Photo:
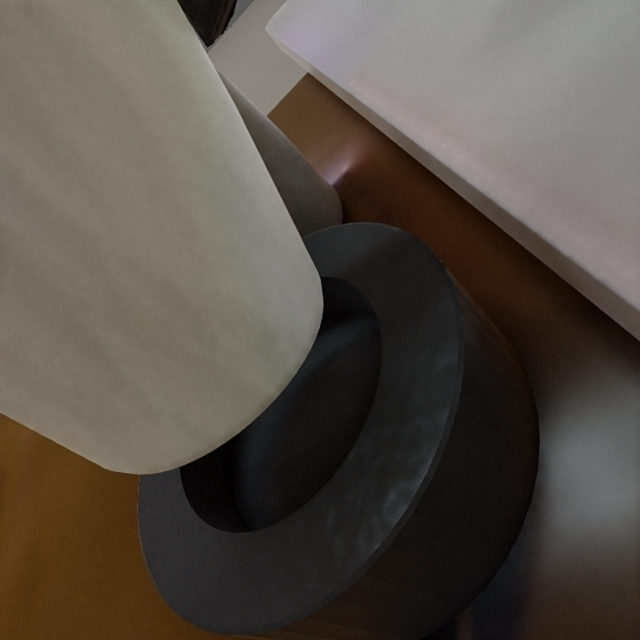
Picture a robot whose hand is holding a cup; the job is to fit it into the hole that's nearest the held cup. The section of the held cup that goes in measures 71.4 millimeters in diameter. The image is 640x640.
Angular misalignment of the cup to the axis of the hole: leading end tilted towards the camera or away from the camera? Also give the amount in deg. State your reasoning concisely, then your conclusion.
If it were straight, the cup would be seen about 61° from end-on
It's seen about 61° from end-on
Its rear end leans 61 - 61 = 0°
Answer: 0 degrees
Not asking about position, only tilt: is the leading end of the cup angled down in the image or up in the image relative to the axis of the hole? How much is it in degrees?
Down, 14 degrees
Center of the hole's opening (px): (268, 389)
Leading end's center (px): (212, 358)
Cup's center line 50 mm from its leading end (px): (56, 193)
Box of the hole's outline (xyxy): [179, 276, 381, 532]
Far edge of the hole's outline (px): (211, 356)
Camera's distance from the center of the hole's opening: 13.6 cm
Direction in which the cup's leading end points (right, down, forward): [0.48, 0.69, 0.54]
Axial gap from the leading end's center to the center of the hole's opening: 20.0 mm
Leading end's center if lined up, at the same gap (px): (213, 356)
